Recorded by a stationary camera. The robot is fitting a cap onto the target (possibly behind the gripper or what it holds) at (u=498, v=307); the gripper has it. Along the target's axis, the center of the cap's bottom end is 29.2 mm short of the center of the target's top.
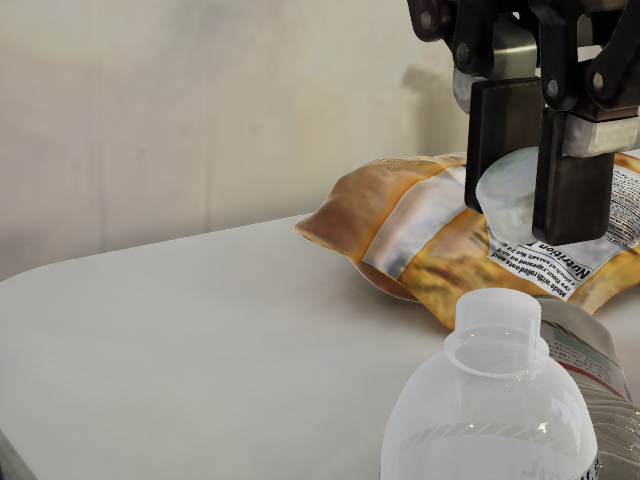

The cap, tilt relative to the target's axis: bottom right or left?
right

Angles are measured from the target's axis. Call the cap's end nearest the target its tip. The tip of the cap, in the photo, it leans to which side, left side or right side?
right

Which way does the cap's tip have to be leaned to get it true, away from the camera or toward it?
Toward

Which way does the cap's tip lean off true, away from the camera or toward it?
Away

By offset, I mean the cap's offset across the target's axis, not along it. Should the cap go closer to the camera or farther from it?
Closer

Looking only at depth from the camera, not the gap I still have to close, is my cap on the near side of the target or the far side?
It's on the far side.

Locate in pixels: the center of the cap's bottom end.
[537, 213]

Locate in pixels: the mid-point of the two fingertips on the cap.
[536, 222]

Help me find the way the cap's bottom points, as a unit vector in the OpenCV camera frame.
[0.38, 0.77, 0.51]

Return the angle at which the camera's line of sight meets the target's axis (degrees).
62 degrees

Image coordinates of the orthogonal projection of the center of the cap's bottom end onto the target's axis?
[504, 214]

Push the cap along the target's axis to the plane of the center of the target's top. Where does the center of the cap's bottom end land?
[530, 306]
